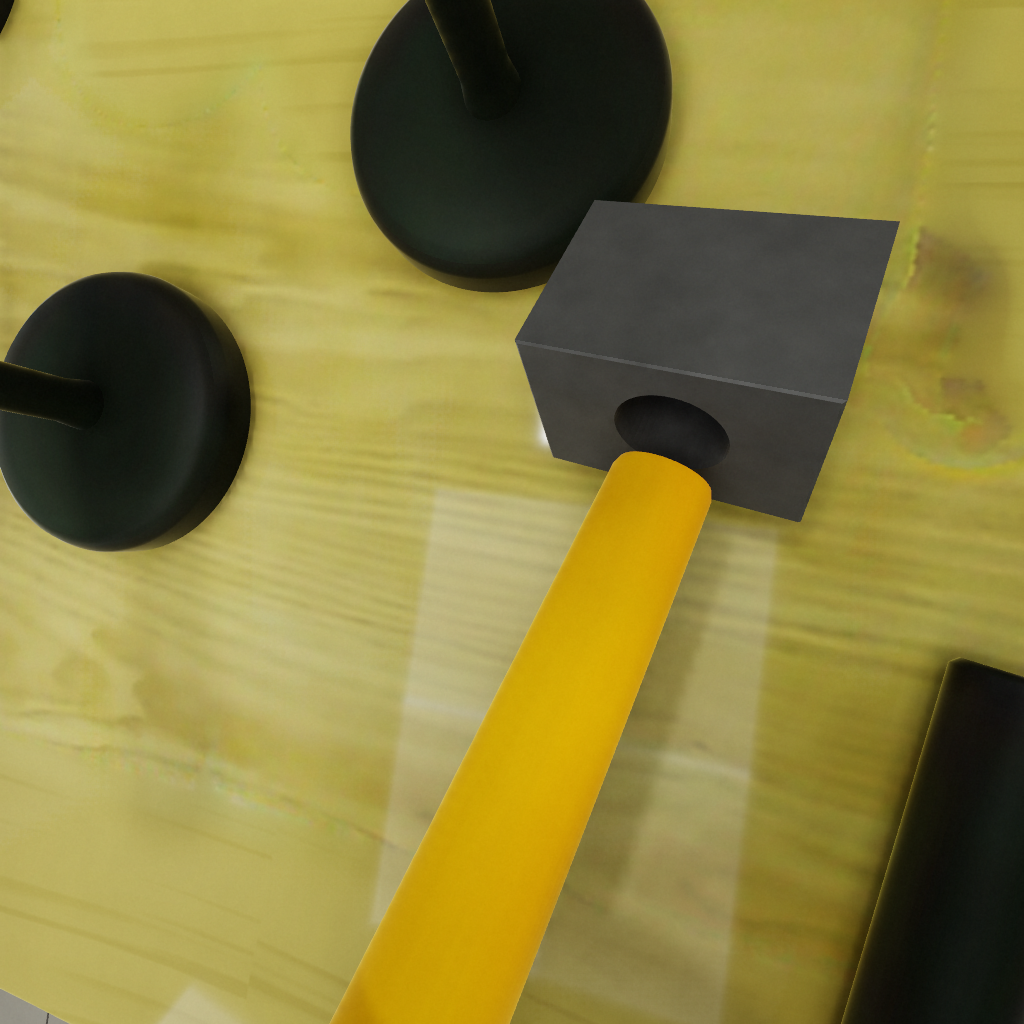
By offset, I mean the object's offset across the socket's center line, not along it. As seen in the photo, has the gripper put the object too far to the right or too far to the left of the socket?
It has put it too far to the right.
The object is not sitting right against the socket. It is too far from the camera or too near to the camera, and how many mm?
Too far from the camera, by 5.8 mm.
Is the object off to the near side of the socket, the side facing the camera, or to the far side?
far
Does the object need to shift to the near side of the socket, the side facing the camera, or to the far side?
near
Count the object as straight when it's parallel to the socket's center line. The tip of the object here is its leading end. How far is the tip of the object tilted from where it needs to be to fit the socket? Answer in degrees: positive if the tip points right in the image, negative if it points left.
+2°
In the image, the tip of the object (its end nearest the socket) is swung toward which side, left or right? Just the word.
right
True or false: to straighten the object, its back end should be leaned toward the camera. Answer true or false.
true
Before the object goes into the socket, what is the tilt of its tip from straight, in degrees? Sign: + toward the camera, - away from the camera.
+8°
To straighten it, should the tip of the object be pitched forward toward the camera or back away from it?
The tip should be pitched back away from the camera.
